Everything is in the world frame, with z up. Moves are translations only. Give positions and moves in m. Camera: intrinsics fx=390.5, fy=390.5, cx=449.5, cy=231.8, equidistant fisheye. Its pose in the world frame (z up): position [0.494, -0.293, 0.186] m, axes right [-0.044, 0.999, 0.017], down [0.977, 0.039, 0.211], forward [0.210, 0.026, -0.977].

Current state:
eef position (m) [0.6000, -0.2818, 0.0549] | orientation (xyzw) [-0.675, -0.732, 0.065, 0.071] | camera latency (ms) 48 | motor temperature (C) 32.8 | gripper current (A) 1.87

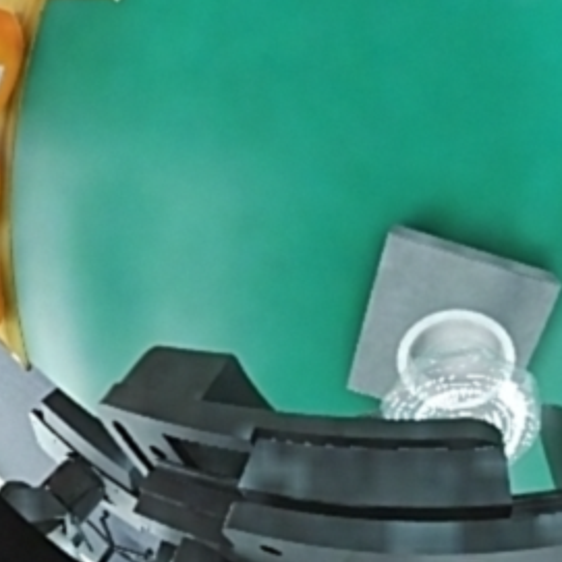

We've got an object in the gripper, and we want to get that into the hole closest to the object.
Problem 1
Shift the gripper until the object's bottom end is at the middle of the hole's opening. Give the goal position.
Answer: [0.5980, -0.2832, 0.0485]
